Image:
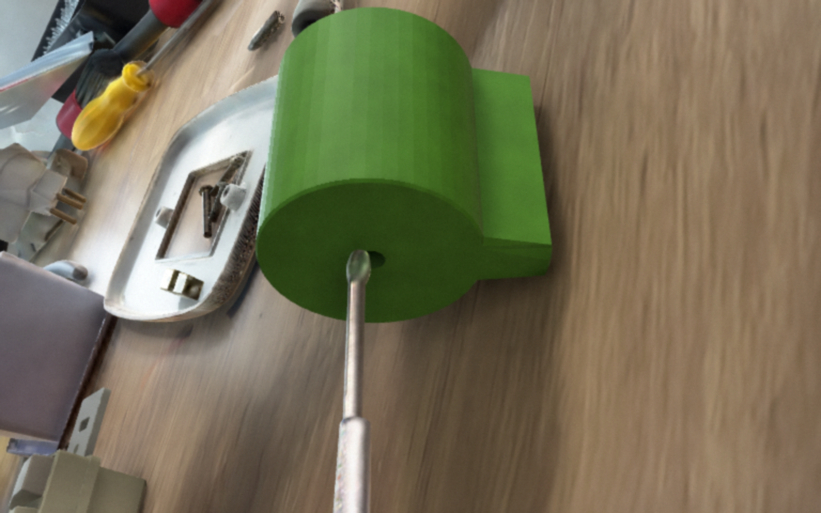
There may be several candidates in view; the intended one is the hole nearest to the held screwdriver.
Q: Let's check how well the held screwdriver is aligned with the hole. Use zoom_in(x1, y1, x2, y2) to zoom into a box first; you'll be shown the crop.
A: zoom_in(250, 200, 480, 430)
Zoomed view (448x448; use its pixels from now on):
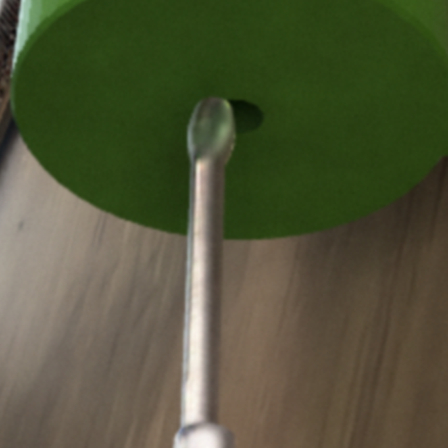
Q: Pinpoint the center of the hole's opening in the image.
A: (235, 117)
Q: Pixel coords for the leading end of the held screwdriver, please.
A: (213, 107)
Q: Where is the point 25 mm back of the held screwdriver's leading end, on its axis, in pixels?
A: (202, 344)
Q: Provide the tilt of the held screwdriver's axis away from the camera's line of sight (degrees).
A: 49.0 deg
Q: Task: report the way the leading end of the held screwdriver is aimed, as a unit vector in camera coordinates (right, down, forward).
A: [0.00, -0.75, 0.66]
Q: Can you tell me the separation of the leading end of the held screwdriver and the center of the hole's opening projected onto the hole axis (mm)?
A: 1 mm
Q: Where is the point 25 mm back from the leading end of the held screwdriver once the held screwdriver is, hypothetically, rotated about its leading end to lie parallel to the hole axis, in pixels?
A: (203, 352)
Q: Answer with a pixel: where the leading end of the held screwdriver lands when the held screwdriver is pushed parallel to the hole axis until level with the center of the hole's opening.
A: (213, 99)
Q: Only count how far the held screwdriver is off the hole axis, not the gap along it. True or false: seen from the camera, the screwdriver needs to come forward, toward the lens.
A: False
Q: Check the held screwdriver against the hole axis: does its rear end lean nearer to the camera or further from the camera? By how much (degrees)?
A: nearer, 2.8 deg
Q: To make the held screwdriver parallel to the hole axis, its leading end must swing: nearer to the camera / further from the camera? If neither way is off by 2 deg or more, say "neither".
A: nearer
